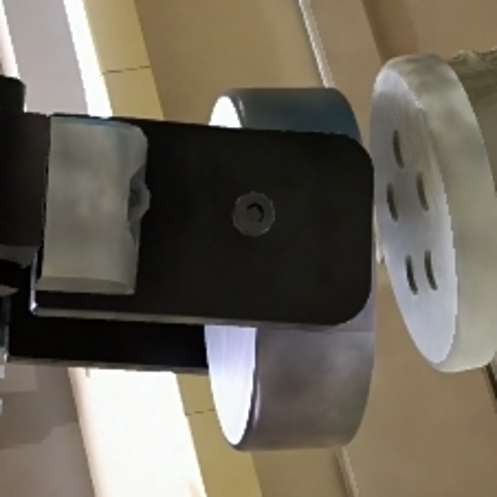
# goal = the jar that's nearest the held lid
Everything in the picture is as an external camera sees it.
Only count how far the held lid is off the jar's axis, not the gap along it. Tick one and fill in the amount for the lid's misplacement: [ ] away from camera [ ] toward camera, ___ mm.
Away from camera, 9.5 mm

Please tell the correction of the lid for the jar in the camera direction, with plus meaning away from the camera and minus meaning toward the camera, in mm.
-9.5 mm

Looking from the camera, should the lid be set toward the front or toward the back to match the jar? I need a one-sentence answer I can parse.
It should be set toward the front.

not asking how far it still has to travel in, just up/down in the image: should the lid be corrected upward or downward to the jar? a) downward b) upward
b

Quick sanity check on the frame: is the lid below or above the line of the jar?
Below

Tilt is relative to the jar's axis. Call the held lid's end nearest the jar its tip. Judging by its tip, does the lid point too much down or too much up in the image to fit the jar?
down
